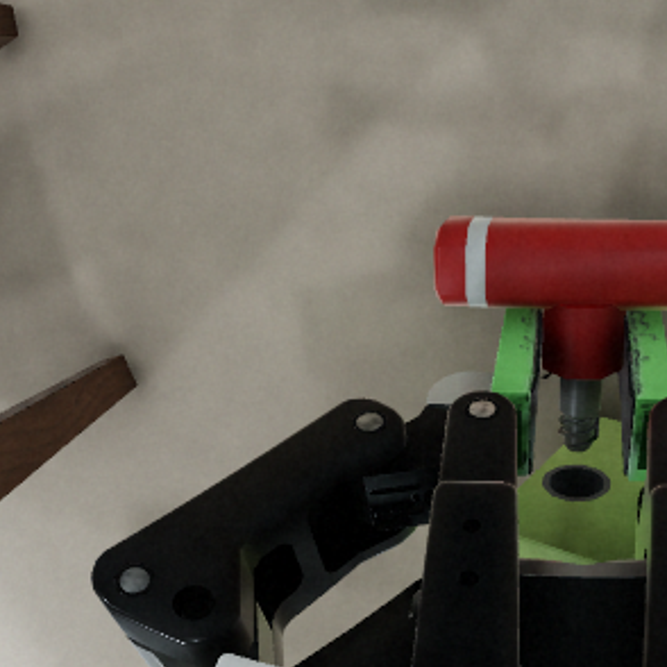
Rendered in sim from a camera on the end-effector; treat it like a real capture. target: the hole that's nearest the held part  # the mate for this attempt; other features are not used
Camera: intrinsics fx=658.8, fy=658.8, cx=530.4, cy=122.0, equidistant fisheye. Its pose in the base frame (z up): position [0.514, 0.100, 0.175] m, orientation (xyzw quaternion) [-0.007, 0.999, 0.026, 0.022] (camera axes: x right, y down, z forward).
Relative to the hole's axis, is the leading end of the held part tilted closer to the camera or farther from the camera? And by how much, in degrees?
0.4 degrees farther
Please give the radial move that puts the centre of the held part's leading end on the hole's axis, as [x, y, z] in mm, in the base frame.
[-0.1, 0.0, 1.8]
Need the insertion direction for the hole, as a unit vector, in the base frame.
[0.01, 1.00, 0.00]
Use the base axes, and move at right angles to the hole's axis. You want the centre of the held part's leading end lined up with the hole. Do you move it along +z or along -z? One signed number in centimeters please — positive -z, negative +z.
-0.18
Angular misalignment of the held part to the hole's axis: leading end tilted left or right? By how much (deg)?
0.6 degrees right
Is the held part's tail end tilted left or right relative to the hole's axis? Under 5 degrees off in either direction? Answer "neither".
neither
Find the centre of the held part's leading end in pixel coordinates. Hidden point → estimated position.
[578, 447]
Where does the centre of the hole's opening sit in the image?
[576, 482]
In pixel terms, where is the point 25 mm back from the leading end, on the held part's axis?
[582, 355]
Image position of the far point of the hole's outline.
[577, 467]
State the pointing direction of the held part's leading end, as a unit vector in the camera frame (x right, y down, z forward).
[-0.01, 1.00, 0.06]
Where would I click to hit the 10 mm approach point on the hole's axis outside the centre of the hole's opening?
[578, 448]
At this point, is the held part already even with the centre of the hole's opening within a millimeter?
No
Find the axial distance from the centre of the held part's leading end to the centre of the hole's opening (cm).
0.92
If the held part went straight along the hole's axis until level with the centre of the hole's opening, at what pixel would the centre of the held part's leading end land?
[576, 478]
